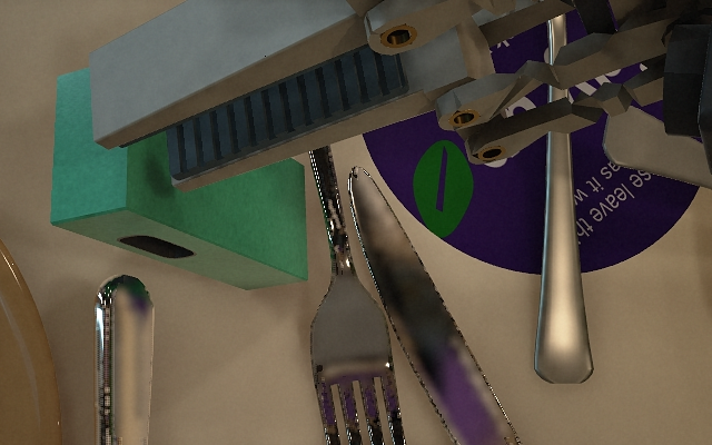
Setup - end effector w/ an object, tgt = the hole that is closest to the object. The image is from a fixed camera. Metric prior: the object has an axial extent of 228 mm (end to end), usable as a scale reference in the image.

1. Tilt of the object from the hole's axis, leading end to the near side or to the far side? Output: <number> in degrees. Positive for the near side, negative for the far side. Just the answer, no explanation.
+1
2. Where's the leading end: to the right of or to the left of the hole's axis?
left
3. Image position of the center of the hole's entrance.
[159, 247]
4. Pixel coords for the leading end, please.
[126, 276]
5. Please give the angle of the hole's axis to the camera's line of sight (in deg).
75°
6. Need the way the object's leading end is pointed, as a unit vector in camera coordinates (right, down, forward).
[-0.04, -0.96, 0.27]
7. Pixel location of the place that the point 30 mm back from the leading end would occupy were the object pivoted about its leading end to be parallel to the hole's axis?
[123, 400]
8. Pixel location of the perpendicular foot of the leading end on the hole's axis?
[158, 274]
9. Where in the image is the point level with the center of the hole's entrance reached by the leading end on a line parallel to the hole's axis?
[127, 249]
